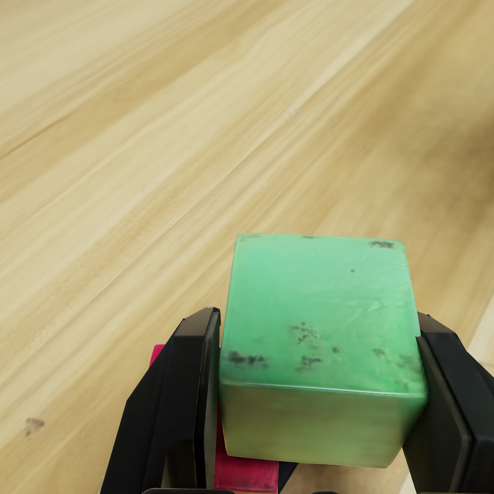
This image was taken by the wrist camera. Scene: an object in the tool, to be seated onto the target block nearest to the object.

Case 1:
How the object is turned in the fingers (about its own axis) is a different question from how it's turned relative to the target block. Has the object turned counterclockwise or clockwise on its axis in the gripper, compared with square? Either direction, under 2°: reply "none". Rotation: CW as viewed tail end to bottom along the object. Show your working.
Across its bottom, its midline runs from [234, 382] to [381, 392]
Square in the fingers, that would run from [234, 385] to [380, 389]
So it's rolled about 3° clockwise
=> clockwise
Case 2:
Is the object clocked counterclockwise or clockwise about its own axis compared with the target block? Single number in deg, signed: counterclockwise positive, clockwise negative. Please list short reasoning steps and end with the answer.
Across its bottom, its midline runs from [234, 382] to [381, 392]
Matched to the target block, that would run from [234, 383] to [381, 391]
So it's rolled about 1° clockwise
=> -1
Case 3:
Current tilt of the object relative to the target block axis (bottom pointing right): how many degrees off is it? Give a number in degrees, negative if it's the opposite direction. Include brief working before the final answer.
Bottom at [307, 387]
30 mm back along its center line: [317, 325]
If it were straight, that would be at [320, 334]
The difference has a component of 2.7 px left
At about 4.53 px/mm, that's 2.7 / 4.53 = 0.6 mm
Its tail end leans asin(0.6 / 30) = 1° that way, so its bottom points right
=> 1
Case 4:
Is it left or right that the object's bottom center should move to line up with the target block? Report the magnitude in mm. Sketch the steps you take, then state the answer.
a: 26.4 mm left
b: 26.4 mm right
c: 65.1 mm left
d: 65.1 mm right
Bottom at [307, 387], target block at [209, 410]
Gap along the axis ≈ 7.9 mm
Pushed straight on, it lands at [304, 398]
Its miss has a component of 94.3 px right
Scale that way ≈ 3.57 px/mm
Offset = 94.3 / 3.57 = 26.4 mm
=> a
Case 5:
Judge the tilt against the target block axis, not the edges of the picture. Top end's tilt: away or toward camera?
away
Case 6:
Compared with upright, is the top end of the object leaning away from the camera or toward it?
away
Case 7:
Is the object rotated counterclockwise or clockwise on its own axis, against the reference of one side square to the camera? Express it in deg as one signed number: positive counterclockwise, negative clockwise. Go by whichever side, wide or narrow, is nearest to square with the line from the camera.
9
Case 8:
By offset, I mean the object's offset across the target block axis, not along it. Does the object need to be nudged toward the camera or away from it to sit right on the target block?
Toward it
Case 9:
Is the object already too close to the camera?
No
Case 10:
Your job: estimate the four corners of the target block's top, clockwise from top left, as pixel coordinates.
[152, 341], [281, 349], [278, 493], [123, 482]
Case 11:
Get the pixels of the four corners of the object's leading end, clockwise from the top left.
[241, 321], [374, 329], [389, 471], [226, 457]
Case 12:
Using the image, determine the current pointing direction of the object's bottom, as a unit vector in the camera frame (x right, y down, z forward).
[0.02, 0.68, 0.74]
